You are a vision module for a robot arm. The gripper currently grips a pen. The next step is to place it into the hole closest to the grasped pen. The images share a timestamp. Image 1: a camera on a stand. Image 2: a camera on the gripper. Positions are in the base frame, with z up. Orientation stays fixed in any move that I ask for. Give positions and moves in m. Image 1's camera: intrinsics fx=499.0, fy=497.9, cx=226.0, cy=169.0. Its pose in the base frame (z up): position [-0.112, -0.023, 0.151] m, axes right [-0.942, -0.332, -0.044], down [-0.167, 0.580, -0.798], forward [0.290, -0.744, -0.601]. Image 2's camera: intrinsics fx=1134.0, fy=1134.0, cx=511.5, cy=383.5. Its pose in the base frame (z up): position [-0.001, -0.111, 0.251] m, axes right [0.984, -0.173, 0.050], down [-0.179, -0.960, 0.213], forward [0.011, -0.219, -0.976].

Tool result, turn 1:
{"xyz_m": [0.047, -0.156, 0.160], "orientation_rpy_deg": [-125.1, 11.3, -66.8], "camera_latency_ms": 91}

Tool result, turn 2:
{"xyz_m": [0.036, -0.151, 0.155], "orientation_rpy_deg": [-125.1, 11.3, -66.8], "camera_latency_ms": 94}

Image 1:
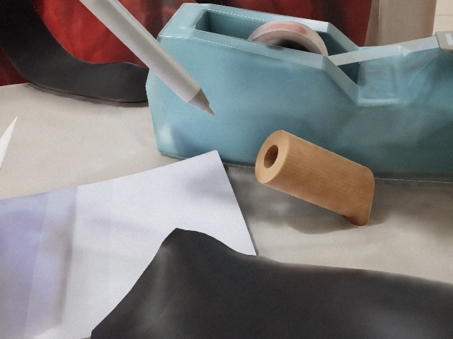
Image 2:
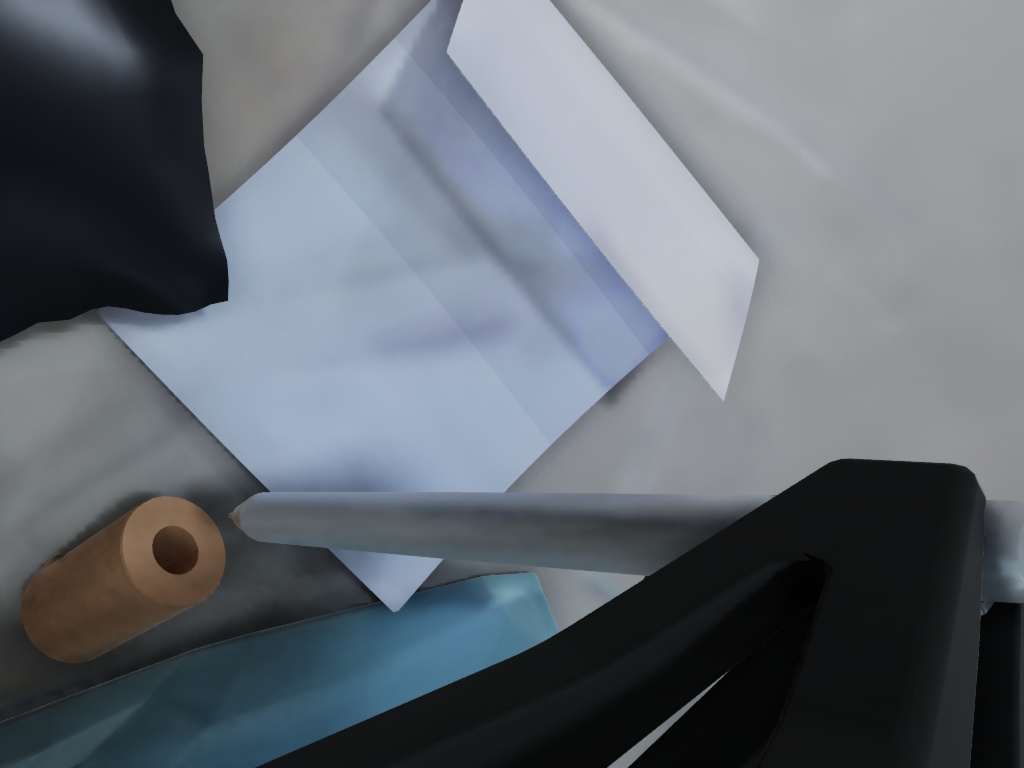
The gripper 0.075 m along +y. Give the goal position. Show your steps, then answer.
Now at [0.036, -0.151, 0.155]
Move by [0.000, 0.075, 0.000]
x: 0.036 + 0.000 = 0.036
y: -0.151 + 0.075 = -0.076
z: 0.155 + 0.000 = 0.155
=> [0.036, -0.076, 0.155]
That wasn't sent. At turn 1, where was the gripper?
[0.047, -0.156, 0.160]
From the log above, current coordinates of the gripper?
[0.036, -0.151, 0.155]
